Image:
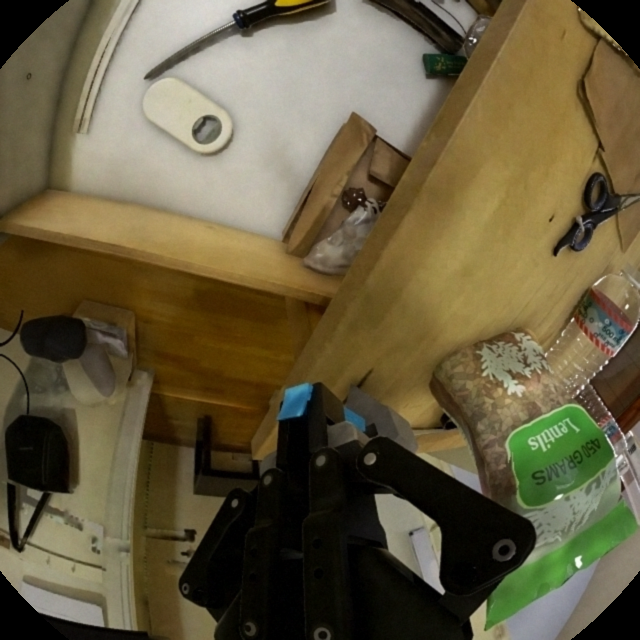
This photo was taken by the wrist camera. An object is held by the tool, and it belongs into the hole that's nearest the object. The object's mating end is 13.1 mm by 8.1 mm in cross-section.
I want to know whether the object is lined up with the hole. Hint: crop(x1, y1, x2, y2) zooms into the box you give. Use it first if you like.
crop(320, 380, 420, 480)
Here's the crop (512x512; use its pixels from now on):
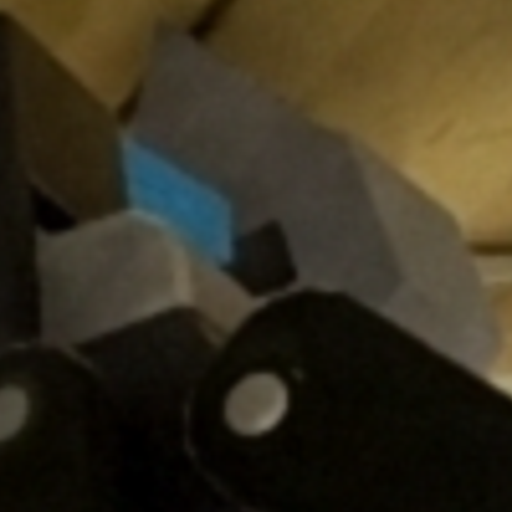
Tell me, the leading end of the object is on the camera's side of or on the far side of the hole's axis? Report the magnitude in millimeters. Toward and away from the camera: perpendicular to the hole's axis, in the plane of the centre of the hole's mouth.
far side, 2.7 mm
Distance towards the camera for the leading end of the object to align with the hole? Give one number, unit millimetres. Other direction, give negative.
2.7
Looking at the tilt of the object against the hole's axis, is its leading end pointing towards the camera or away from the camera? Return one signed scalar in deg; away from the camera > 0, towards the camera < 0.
1
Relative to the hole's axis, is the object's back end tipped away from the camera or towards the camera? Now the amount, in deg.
towards, 1 degree
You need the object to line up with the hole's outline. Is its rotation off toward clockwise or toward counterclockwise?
It's off toward clockwise.
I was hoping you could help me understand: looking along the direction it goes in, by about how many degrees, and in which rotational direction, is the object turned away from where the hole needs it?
14° clockwise
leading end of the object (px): x=181, y=243
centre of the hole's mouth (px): x=239, y=272
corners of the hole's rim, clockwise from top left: x=181, y=264, x=278, y=216, x=299, y=279, x=199, y=326
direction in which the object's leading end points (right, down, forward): [0.56, 0.54, 0.62]
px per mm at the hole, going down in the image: 8.3
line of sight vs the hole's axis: 30 degrees
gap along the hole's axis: 10.3 mm
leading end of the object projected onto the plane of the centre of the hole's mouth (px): x=221, y=264
